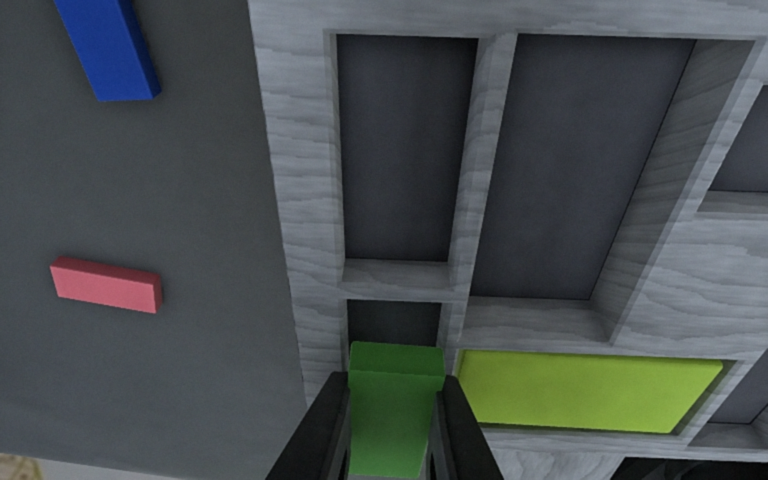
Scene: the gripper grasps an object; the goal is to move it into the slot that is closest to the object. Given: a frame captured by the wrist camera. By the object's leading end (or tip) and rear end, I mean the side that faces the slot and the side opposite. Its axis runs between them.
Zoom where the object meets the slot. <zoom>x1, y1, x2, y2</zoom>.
<zoom>220, 200, 500, 480</zoom>
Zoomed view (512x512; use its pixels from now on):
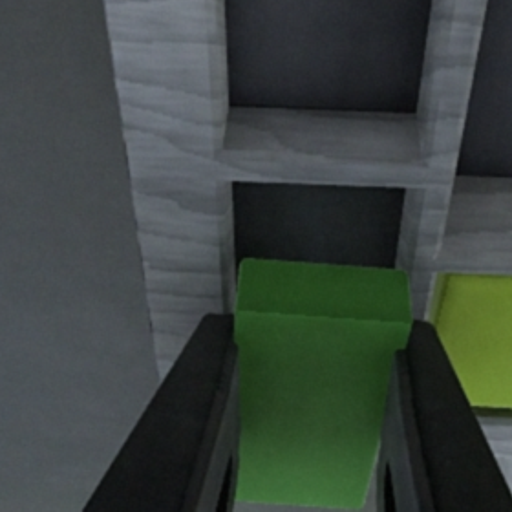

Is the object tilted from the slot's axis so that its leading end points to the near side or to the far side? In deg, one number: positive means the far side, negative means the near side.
-0.4

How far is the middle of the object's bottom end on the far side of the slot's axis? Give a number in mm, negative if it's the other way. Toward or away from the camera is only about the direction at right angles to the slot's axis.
+7

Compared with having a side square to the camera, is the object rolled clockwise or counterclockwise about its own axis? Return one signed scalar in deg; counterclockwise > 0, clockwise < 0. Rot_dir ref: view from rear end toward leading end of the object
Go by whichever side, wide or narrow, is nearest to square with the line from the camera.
-4.0

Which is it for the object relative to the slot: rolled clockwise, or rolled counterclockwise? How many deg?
2.9 deg clockwise

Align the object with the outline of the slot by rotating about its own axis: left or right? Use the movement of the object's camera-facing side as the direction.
left

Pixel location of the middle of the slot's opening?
(313,317)

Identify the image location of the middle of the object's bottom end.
(309,369)

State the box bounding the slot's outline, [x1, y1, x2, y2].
[221, 184, 421, 419]

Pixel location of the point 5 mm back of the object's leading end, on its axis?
(308,405)

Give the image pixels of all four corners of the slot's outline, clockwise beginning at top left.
(221,184), (421,192), (384,419), (231,412)

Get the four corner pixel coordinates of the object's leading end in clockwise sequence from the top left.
(240,254), (409,266), (362,458), (230,449)

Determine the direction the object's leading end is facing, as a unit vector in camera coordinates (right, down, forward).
[0.03, -0.61, 0.79]

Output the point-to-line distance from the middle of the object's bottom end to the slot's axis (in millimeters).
7
